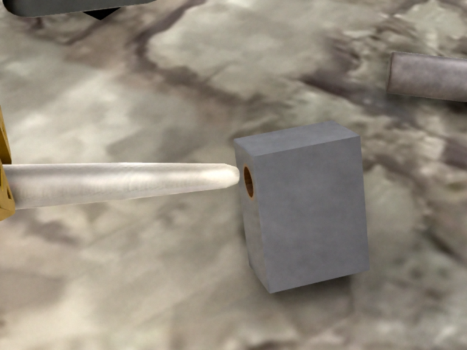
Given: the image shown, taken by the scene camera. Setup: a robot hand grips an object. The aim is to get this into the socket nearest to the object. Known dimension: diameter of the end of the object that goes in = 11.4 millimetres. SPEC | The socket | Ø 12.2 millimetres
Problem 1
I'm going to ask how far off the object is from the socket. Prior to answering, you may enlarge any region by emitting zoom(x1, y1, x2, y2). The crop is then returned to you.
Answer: zoom(140, 90, 290, 240)
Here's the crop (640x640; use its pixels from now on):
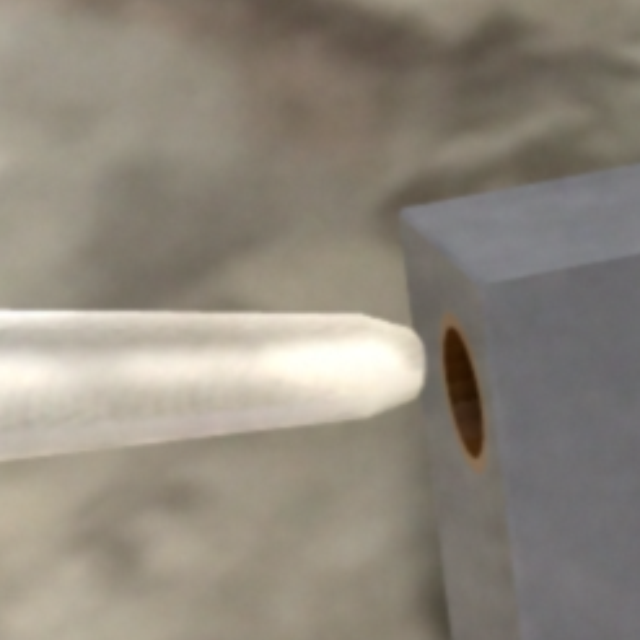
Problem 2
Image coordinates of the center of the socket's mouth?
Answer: [463, 392]
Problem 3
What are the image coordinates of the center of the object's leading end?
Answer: [417, 363]
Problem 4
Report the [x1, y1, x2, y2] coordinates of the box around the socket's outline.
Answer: [443, 326, 483, 458]
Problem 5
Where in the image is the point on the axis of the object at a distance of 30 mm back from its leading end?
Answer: [86, 378]
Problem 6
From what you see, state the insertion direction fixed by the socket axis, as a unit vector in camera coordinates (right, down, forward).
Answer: [0.96, -0.19, 0.21]
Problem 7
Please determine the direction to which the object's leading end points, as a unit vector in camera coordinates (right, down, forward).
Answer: [0.95, -0.04, 0.31]
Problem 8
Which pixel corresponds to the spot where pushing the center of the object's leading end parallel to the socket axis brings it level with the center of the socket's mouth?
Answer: [469, 353]
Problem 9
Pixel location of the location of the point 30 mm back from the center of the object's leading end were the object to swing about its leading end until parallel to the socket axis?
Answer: [86, 429]
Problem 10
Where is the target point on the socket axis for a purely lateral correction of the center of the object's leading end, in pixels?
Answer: [412, 403]
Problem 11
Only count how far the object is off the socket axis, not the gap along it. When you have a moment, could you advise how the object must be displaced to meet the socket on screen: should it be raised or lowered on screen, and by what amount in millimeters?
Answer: Lowered, 3 mm
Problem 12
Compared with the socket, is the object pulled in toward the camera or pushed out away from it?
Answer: Pulled in
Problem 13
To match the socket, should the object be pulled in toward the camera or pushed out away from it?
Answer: Pushed out
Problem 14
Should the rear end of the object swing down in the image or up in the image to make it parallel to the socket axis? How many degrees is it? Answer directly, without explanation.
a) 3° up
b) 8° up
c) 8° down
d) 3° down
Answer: c
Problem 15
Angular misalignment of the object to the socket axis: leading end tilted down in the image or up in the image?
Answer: down
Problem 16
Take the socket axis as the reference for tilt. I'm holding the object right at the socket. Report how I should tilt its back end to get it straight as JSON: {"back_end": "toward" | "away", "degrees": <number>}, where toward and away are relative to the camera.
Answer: {"back_end": "away", "degrees": 6}
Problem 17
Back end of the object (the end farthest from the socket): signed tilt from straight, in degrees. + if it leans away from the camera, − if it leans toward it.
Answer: -6°
